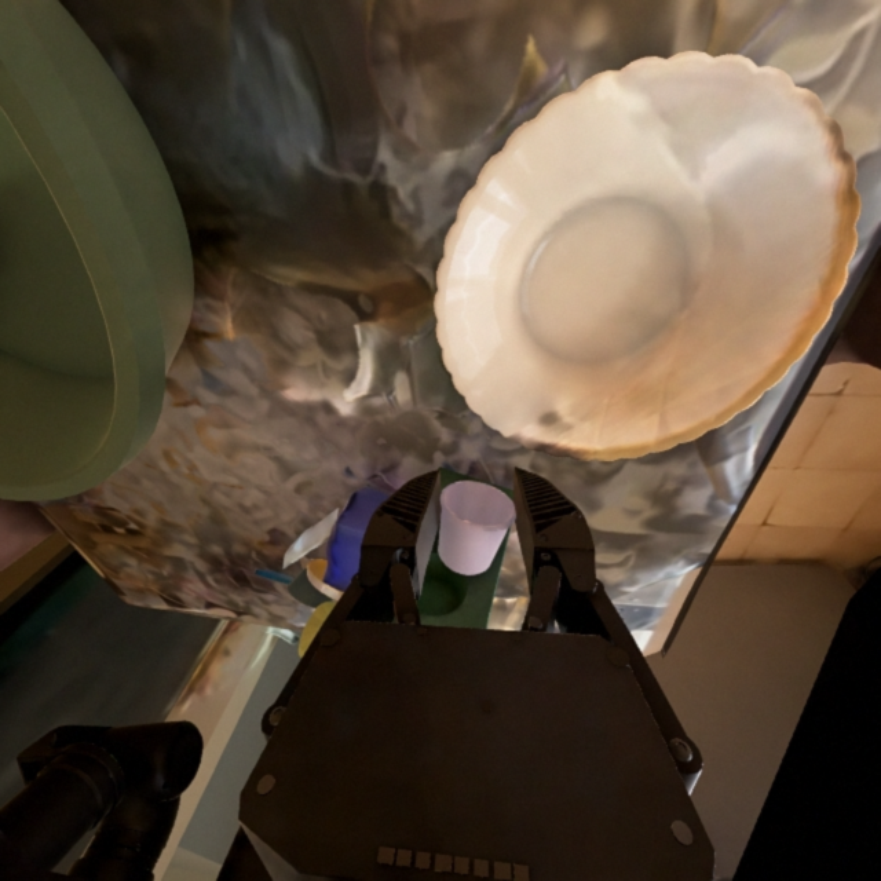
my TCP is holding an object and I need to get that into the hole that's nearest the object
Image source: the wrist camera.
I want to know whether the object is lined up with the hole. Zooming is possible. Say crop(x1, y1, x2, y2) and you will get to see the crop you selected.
crop(370, 460, 560, 650)
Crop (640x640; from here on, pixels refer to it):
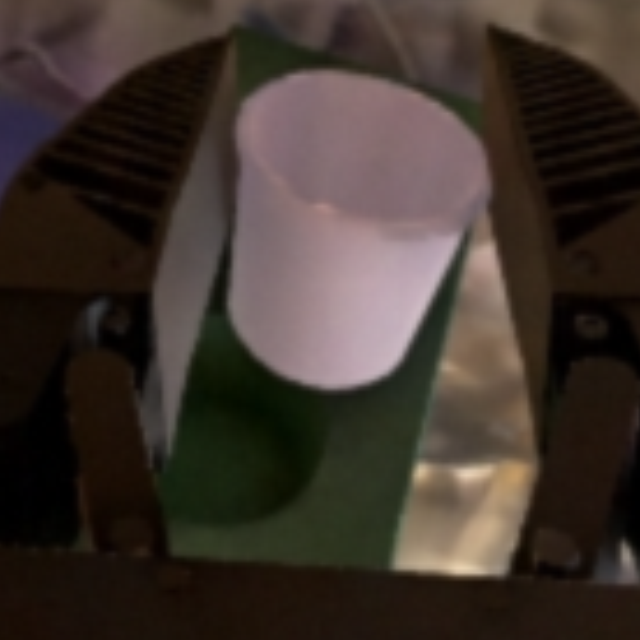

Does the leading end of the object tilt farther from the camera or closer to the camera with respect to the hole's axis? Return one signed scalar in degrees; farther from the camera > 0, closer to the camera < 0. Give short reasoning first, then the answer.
If it were straight, the object would be seen about 38° from end-on
It's seen about 48° from end-on
Its tail end leans 48 - 38 = 10° farther from the camera, so its leading end points closer to the camera
So: -10

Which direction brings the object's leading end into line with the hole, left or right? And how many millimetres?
left, 13.3 mm

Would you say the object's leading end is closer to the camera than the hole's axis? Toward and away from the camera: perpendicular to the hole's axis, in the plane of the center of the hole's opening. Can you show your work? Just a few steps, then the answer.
Leading end at [315, 324], hole at [211, 412]
Gap along the axis ≈ 4.0 mm
Pushed straight in, it lands at [312, 339]
Its miss has a component of 96.6 px farther from the camera
Scale that way ≈ 5.24 px/mm
Offset = 96.6 / 5.24 = 18.4 mm
So: no
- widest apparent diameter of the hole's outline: 238 px
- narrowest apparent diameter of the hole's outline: 210 px
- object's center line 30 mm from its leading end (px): [355, 182]
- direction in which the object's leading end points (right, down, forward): [-0.18, 0.88, 0.44]
